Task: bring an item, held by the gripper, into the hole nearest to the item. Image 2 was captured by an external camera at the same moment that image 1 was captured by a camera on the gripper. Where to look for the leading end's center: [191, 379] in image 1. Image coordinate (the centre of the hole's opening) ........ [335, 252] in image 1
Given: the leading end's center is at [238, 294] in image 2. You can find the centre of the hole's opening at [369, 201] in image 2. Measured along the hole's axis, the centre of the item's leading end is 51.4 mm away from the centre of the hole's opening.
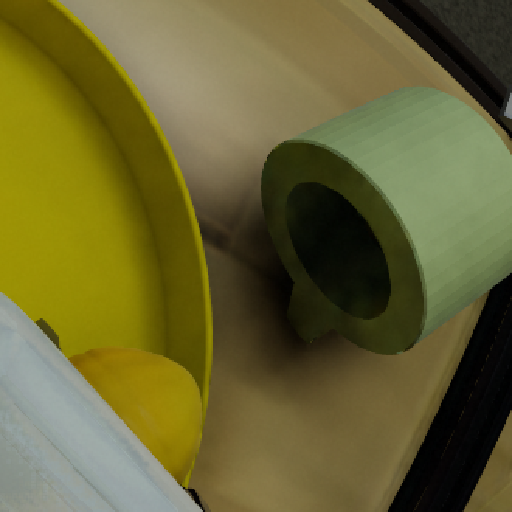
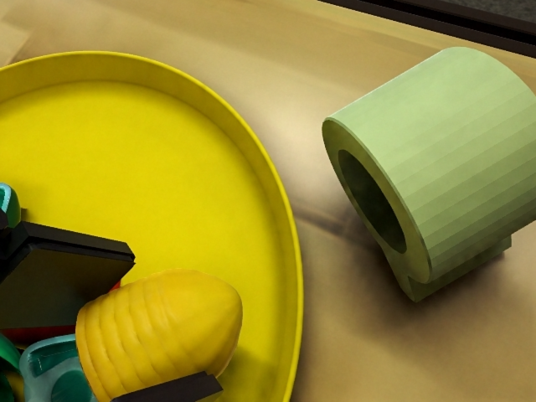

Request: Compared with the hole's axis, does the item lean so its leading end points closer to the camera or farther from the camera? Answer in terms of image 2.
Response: farther

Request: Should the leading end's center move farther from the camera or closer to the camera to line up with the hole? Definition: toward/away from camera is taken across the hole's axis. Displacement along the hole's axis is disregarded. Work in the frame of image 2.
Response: farther

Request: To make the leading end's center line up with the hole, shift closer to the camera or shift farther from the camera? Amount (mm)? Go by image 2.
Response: farther, 7.2 mm
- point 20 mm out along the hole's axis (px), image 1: [276, 288]
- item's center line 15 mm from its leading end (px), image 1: [137, 415]
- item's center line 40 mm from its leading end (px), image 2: [122, 361]
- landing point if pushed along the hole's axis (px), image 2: [381, 210]
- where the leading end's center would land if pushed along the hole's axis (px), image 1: [357, 273]
